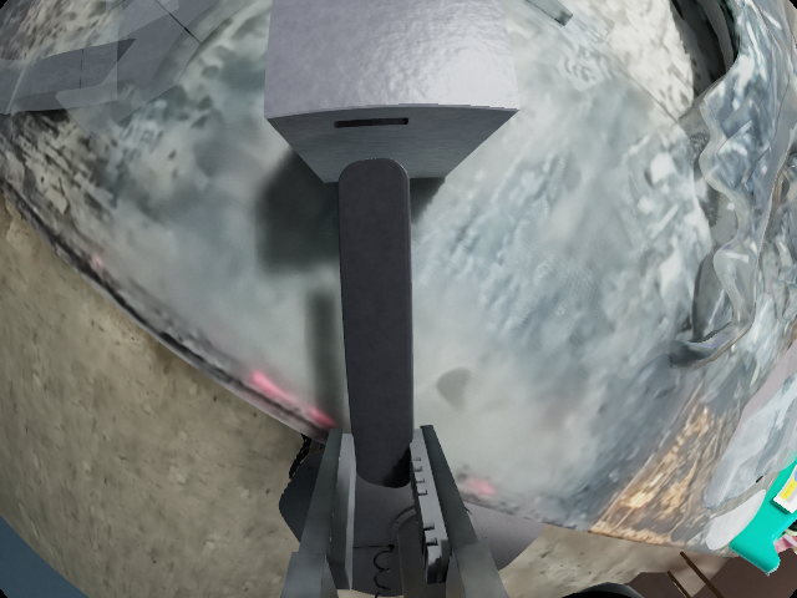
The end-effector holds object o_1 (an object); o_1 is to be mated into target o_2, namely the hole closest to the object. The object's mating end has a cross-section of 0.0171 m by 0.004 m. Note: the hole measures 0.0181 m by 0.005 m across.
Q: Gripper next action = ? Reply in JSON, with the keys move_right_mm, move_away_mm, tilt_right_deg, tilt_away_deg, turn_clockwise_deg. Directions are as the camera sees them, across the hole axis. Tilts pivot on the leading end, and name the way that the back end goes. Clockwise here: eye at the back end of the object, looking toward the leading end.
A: {"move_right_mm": 0.0, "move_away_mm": 0.3, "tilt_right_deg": 2, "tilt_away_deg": 0, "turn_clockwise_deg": 19}

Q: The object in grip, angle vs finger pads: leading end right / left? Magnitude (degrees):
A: 0 degrees

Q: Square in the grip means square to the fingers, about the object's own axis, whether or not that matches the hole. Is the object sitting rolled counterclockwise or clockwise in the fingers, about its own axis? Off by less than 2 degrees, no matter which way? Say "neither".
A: counterclockwise

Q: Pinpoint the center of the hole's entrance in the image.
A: [370, 122]

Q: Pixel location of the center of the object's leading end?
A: [372, 159]

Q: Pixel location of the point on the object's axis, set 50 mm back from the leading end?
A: [378, 366]

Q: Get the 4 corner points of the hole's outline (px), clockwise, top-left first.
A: [332, 121], [409, 117], [407, 124], [334, 128]

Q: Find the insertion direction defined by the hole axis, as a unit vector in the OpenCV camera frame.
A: [-0.05, -0.98, -0.17]

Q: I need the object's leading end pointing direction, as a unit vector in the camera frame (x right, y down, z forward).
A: [-0.02, -0.99, -0.17]

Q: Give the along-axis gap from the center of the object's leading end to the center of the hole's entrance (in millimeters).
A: 9.7 mm

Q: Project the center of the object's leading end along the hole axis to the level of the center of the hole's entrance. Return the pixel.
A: [370, 122]

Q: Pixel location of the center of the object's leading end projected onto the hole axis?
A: [372, 160]

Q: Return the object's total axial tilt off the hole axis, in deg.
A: 2 degrees
